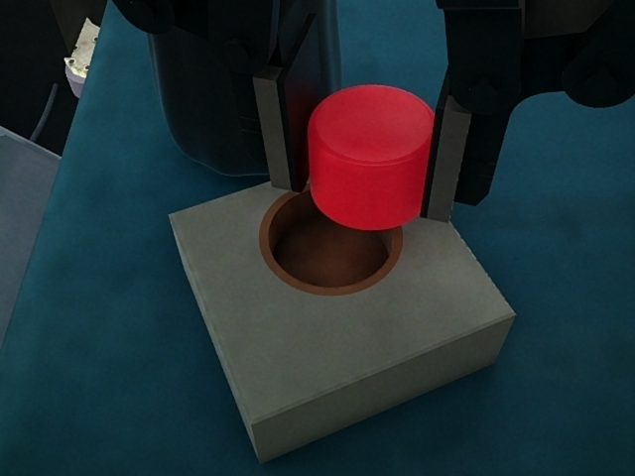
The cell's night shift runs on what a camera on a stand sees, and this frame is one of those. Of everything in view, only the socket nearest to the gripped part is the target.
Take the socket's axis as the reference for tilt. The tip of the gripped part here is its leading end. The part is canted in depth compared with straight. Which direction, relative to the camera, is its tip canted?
Toward the camera
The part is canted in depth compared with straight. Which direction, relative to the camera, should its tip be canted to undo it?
Away from the camera
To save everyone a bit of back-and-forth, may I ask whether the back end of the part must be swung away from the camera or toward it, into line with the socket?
Toward
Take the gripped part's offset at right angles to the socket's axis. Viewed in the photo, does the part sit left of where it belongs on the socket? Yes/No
No
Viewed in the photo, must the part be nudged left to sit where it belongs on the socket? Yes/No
Yes
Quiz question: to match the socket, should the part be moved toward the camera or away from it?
Toward it
